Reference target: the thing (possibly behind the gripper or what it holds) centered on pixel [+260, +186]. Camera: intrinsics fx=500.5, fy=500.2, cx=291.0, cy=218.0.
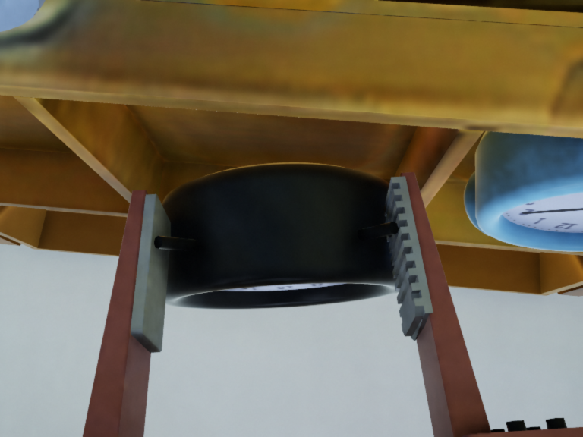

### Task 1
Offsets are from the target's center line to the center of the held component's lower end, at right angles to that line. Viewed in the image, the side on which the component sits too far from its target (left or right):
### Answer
Right
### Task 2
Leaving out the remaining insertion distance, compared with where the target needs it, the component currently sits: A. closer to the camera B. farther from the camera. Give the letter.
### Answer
A
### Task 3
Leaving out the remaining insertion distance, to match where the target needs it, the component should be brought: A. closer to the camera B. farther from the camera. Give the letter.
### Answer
B
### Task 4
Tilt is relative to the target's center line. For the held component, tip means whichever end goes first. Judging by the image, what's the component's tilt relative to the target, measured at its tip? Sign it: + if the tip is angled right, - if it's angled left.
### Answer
-9.0°
